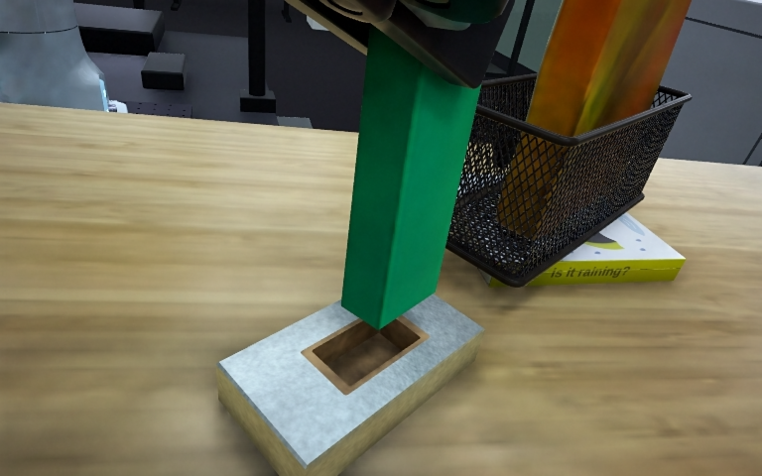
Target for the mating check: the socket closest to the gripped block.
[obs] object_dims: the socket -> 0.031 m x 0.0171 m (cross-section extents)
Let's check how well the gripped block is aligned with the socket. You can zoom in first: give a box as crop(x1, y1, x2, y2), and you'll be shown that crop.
crop(160, 10, 600, 450)
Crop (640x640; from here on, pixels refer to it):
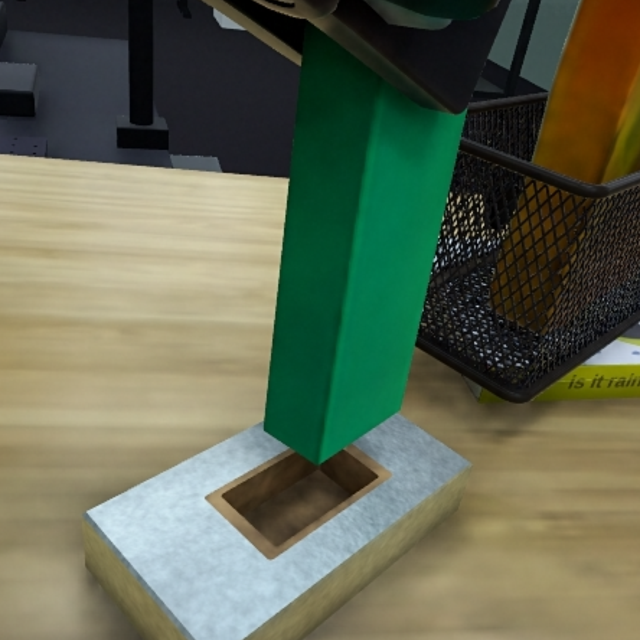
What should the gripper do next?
Swing the gripped block's tail end 3.7° nearer to the camera, pivoting on its leading end. Twist it 3.9° clockwise, as seen from its tail end. Shift the gripped block 4.2 mm to the left and 7.3 mm nearer to the camera. Then guide it straight in.
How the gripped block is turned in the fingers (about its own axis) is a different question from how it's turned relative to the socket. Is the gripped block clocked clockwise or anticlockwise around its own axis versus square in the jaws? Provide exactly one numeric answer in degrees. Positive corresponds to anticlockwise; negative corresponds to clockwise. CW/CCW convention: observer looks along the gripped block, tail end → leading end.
1.3
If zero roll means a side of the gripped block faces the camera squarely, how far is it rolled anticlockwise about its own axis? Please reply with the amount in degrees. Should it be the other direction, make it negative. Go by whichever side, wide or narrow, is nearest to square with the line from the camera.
-33.6
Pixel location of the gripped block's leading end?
(334, 420)
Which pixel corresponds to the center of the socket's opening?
(302, 485)
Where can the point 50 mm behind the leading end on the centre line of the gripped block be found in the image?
(373, 190)
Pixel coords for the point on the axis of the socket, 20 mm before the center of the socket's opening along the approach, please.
(315, 412)
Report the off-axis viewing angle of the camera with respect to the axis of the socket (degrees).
45.0°
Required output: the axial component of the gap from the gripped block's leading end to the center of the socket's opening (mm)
13.1 mm
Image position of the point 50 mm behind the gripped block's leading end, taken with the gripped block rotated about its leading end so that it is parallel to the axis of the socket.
(376, 197)
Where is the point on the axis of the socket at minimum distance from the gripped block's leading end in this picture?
(310, 439)
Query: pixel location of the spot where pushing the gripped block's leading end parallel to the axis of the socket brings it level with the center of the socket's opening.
(326, 465)
